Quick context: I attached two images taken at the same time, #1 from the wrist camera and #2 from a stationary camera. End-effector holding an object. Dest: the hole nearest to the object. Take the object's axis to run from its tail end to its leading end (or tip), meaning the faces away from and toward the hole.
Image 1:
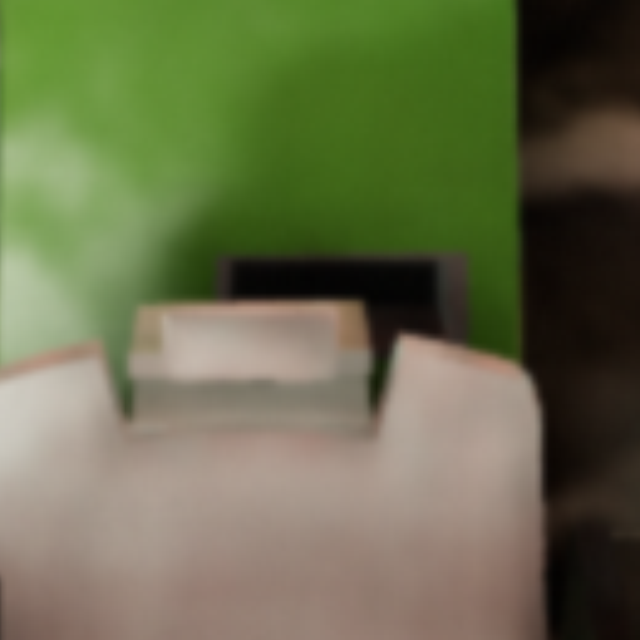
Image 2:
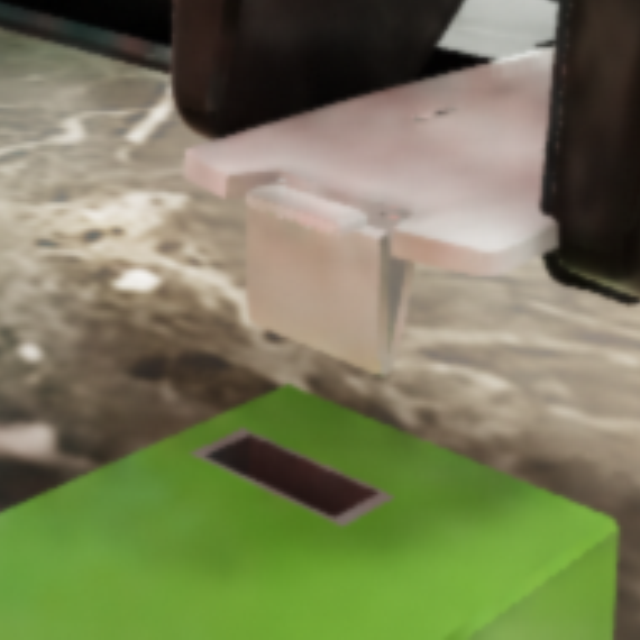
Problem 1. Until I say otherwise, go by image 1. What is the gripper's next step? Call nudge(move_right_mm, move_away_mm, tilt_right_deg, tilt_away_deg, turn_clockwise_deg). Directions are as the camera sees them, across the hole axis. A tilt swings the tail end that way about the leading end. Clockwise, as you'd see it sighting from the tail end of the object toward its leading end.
nudge(4.6, 4.0, 1, 1, 1)
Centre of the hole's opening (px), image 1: (342, 305)
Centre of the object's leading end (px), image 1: (250, 317)
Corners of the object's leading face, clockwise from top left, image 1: (140, 296), (360, 292), (361, 337), (140, 341)
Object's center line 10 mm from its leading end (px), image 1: (250, 403)
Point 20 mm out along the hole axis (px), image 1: (373, 479)
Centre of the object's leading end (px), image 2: (320, 347)
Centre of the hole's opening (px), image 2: (289, 474)
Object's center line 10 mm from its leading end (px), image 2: (327, 187)
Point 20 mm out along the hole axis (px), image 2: (300, 174)
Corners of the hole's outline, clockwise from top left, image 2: (204, 456), (249, 434), (379, 493), (334, 518)
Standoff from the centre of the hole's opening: 11 mm
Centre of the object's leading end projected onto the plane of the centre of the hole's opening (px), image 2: (313, 521)
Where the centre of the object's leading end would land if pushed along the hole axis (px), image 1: (245, 238)
